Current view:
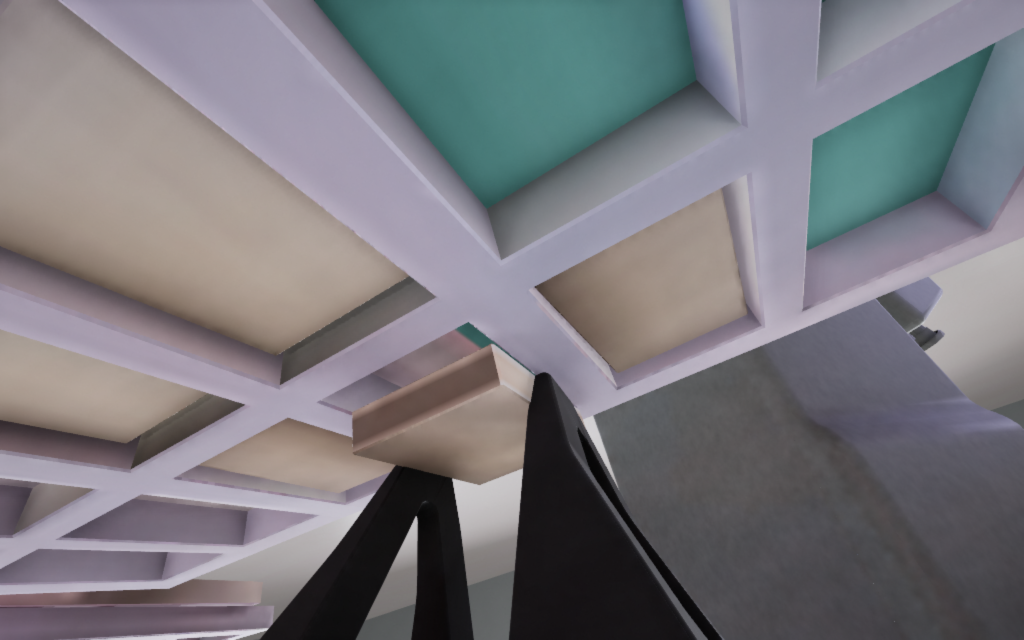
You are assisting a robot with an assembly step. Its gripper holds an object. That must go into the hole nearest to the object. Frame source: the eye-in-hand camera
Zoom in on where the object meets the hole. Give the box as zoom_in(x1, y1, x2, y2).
zoom_in(200, 40, 720, 560)
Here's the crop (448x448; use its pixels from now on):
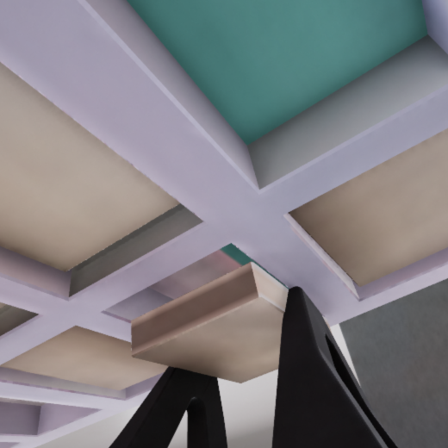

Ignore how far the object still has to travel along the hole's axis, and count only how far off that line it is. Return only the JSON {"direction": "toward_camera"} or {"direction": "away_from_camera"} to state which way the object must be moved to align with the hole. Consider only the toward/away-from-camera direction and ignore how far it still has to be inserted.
{"direction": "toward_camera"}

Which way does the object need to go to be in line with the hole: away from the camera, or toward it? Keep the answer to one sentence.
It needs to go toward the camera.

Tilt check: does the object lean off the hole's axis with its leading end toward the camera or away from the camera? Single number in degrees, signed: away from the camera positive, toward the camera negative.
-2

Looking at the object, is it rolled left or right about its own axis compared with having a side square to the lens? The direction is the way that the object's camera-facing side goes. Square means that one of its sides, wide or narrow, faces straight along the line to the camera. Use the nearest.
Left

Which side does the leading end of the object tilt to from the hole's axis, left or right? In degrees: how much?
Left, 1 degree

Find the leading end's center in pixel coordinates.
(242, 319)

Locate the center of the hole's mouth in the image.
(228, 313)

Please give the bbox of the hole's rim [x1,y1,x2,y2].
[101, 242, 323, 356]

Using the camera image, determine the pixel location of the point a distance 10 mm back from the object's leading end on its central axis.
(248, 351)

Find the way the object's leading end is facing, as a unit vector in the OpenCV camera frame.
[-0.22, -0.80, 0.56]

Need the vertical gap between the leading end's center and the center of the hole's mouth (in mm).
2 mm

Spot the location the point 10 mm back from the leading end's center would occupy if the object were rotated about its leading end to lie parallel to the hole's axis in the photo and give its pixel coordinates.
(248, 351)

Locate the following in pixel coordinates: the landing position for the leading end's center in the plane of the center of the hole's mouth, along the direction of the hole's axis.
(241, 314)
